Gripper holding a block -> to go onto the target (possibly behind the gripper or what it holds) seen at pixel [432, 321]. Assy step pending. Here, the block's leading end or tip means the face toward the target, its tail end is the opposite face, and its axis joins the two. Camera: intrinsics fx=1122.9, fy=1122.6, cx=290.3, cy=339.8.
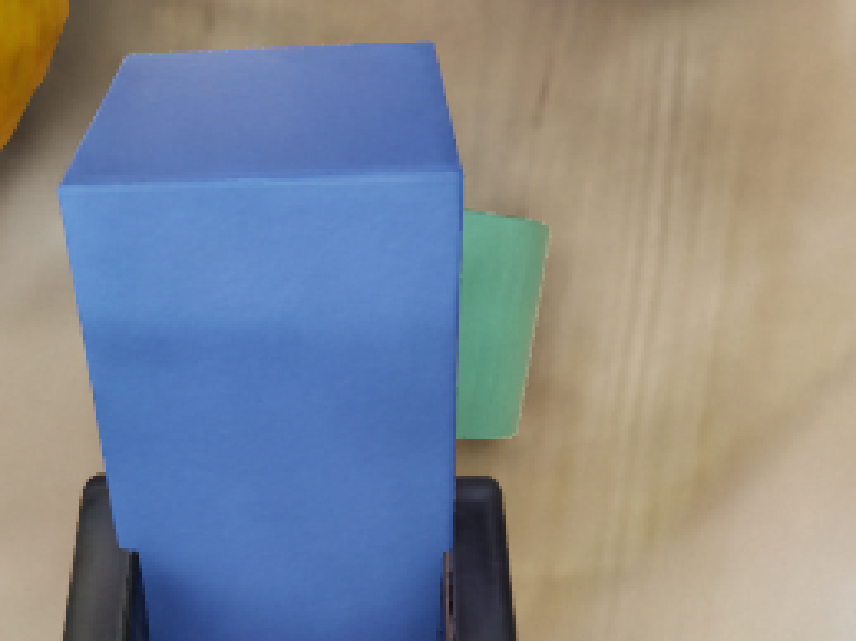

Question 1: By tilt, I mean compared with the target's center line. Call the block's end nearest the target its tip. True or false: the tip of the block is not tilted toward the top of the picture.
False

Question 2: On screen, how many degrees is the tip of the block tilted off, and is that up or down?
27°, up

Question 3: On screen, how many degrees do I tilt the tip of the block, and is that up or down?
27°, down

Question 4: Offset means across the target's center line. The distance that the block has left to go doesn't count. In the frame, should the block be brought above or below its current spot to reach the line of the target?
Below

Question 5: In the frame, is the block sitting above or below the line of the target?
Above

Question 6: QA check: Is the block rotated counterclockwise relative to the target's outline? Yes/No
Yes

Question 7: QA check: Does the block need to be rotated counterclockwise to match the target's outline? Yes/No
No

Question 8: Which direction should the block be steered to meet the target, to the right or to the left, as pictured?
It should be steered to the right.
